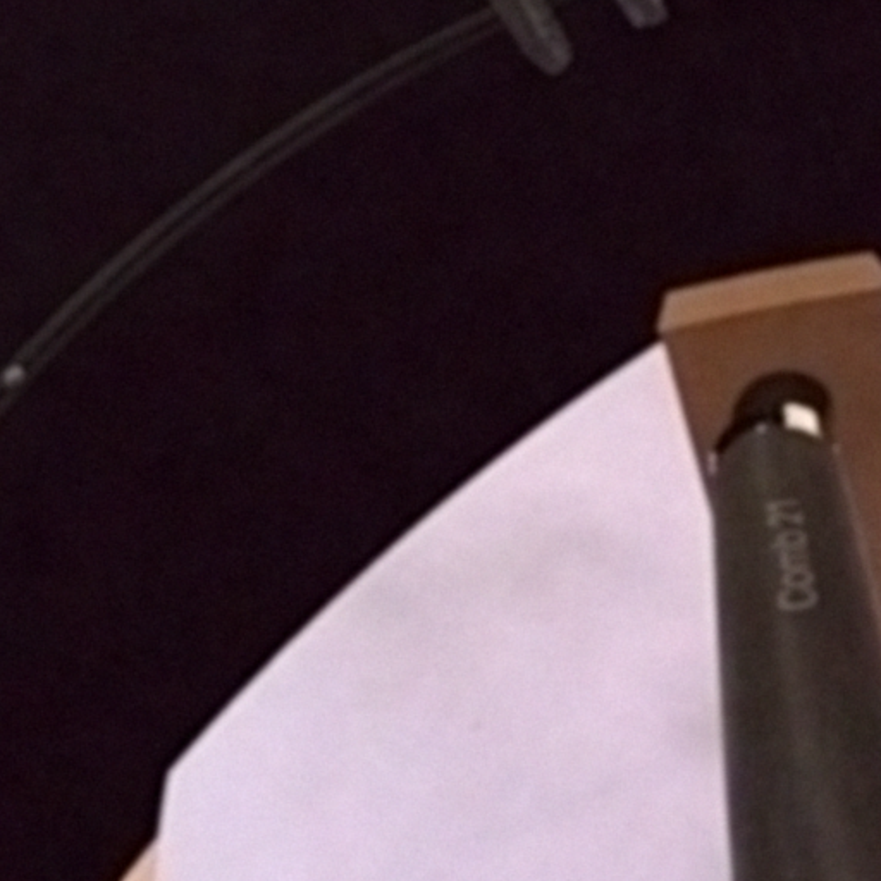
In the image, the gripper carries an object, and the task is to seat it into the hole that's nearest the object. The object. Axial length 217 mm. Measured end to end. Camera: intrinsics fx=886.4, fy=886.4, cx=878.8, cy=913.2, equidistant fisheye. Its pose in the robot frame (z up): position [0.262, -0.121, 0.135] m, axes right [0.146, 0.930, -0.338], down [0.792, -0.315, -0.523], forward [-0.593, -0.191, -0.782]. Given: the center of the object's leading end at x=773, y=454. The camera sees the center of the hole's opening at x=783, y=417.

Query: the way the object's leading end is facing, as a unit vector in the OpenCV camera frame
[-0.16, -0.84, 0.52]

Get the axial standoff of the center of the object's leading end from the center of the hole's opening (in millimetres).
33.6

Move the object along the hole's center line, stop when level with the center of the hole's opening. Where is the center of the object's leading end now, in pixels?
x=764, y=385

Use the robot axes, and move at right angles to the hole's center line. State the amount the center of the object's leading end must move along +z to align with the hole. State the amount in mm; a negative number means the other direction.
-7.6

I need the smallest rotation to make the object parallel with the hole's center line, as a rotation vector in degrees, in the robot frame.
[0, -5, 1]

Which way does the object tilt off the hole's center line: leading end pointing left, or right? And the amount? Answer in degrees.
0°

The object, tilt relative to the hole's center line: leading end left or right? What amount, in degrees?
0°

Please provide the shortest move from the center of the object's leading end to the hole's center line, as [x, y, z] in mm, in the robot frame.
[0.0, 0.4, -7.6]

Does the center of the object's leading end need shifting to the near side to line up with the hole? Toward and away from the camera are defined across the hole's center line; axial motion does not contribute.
No

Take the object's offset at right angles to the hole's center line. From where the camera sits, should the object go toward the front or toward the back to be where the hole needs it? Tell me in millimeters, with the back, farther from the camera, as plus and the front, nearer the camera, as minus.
+7.2 mm

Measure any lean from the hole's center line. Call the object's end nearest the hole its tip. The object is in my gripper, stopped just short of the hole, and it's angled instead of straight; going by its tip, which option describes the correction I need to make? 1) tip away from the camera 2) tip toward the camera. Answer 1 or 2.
1

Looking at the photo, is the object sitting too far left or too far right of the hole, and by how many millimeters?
Too far left, 2.5 mm

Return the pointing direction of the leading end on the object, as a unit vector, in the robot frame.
[-1.00, 0.02, 0.09]
